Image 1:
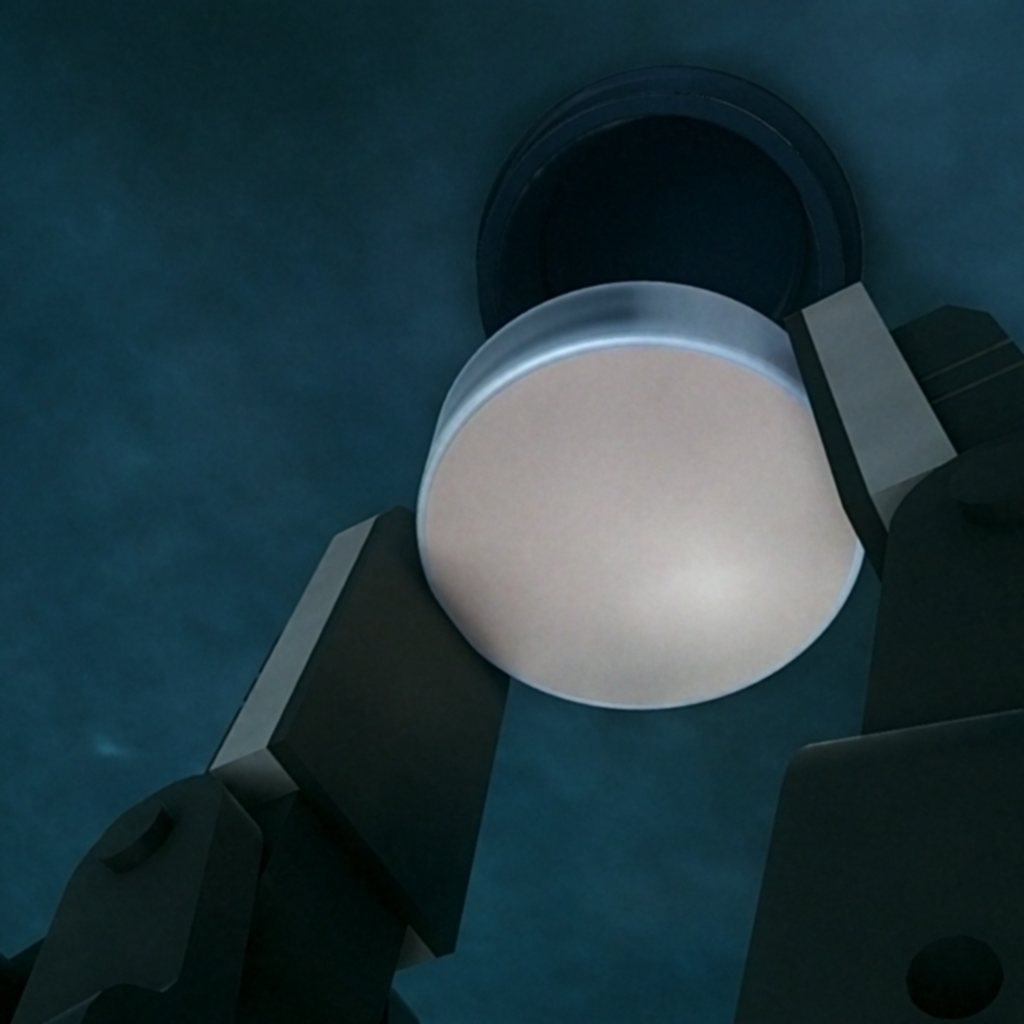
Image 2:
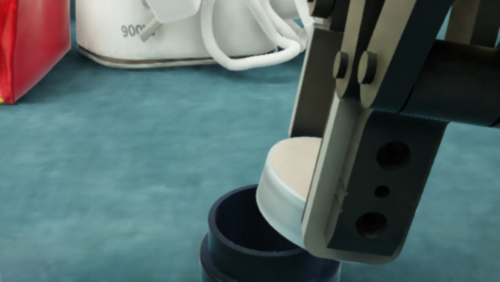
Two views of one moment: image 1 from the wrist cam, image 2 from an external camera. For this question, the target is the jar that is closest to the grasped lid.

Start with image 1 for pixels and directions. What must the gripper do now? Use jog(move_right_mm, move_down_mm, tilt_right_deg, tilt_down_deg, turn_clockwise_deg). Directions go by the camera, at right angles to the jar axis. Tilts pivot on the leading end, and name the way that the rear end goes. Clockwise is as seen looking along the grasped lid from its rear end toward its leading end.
jog(0.5, -17.3, -7, -12, 0)
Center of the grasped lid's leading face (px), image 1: (635, 475)
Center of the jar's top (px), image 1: (653, 287)
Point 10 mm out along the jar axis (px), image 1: (644, 303)
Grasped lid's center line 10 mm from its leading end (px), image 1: (637, 531)
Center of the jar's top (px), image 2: (270, 216)
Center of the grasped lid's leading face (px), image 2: (328, 213)
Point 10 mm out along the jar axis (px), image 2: (271, 186)
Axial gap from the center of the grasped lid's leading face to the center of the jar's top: 7.1 mm
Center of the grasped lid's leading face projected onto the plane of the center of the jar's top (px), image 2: (326, 234)
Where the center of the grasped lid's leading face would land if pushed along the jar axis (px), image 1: (642, 454)
